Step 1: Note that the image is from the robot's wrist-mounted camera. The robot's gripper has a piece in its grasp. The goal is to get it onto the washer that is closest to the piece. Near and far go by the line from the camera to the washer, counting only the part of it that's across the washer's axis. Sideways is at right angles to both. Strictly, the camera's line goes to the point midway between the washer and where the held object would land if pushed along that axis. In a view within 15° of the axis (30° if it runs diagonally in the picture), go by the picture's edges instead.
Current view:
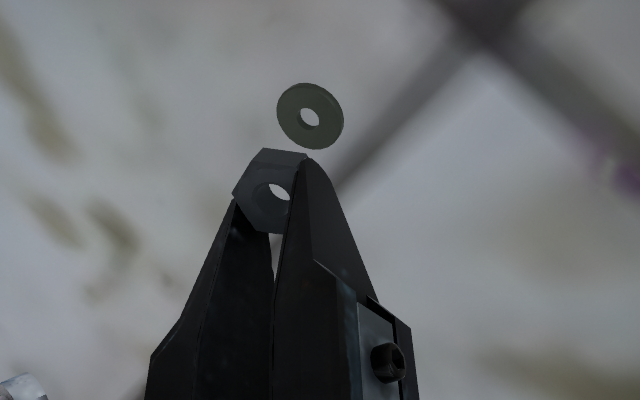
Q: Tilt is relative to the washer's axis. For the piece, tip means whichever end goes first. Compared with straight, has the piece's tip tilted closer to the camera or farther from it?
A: Farther from the camera.
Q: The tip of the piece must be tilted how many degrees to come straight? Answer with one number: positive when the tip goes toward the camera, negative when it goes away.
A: +10°
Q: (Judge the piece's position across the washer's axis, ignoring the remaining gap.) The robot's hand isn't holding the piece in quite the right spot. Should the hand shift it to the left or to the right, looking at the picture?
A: It should shift it to the left.
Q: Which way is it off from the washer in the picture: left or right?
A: Right
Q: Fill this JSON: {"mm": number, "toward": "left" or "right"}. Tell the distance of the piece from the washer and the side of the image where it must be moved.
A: {"mm": 5.2, "toward": "left"}
